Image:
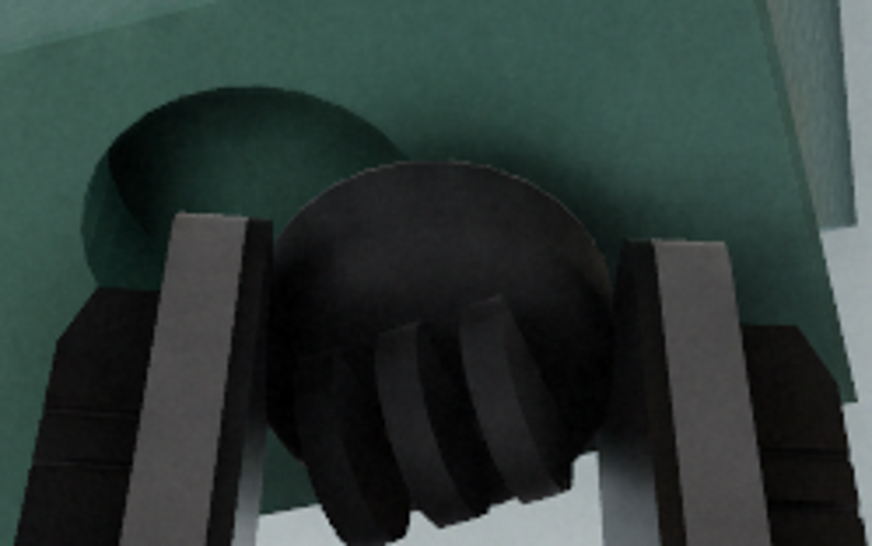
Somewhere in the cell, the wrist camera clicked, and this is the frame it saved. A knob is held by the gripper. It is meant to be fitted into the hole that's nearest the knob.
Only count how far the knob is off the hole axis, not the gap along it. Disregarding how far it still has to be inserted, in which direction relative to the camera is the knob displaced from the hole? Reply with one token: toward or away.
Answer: away
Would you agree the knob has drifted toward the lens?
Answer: No
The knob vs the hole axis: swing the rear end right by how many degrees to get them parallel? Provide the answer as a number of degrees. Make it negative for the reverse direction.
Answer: -0.8
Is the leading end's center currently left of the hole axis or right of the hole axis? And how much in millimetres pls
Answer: Right, 14 mm
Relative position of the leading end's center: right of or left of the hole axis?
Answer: Right
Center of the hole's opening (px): [258, 239]
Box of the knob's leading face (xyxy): [259, 155, 612, 438]
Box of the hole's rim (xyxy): [81, 86, 436, 379]
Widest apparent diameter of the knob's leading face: 353 px
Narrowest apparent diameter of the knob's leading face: 282 px
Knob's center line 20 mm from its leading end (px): [434, 484]
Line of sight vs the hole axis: 35.5°
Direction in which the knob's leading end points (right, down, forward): [0.05, -0.50, 0.87]
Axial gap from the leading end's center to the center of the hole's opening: 4 mm
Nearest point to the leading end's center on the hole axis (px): [253, 270]
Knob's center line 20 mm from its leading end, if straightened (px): [430, 482]
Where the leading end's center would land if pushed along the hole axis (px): [435, 271]
